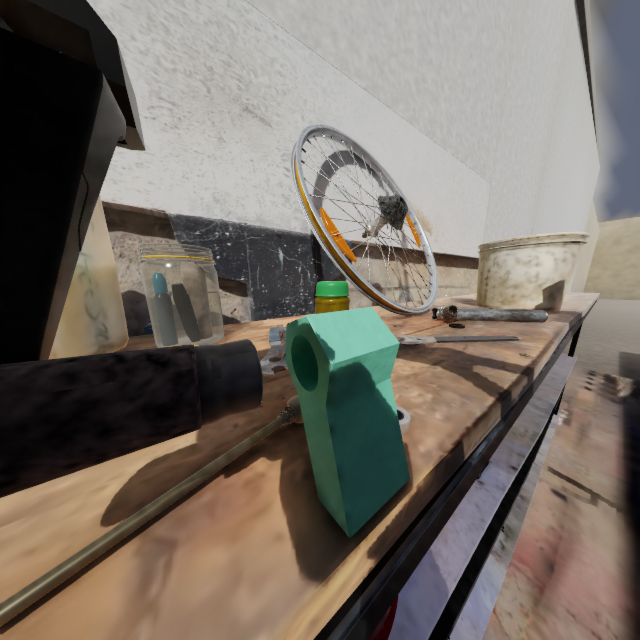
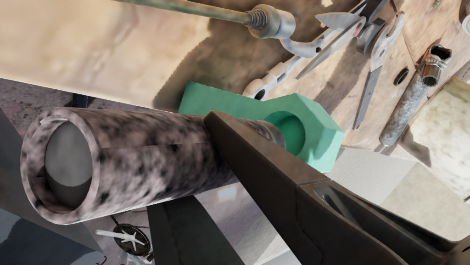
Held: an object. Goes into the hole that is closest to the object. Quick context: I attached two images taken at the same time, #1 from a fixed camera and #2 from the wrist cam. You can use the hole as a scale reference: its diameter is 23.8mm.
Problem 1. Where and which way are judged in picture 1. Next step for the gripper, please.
Tilt the object's tail end 2° toward the bottom of the picture and 4° to the far side, pivoting on its leading end. Shift the object 1 mm toward the bottom of the picture and 6 mm to the far side. Then guide it straight in.
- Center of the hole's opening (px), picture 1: [303, 362]
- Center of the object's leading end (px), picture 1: [253, 372]
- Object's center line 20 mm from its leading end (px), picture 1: [179, 389]
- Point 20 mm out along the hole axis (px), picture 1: [254, 376]
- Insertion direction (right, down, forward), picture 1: [0.84, -0.12, 0.53]
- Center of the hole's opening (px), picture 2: [280, 136]
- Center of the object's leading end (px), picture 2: [261, 147]
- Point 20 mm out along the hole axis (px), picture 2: [262, 132]
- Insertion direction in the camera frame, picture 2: [0.48, 0.08, 0.87]
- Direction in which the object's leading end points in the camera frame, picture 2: [0.46, 0.00, 0.89]
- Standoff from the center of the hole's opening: 21 mm
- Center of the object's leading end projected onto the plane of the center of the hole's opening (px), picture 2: [280, 149]
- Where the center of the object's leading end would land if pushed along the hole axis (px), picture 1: [308, 357]
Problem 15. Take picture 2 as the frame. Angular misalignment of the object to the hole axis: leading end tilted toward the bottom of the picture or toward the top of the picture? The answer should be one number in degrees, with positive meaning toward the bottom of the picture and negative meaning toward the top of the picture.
-4
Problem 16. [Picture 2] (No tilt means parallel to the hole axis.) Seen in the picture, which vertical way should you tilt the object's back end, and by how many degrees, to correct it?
Up, 4°
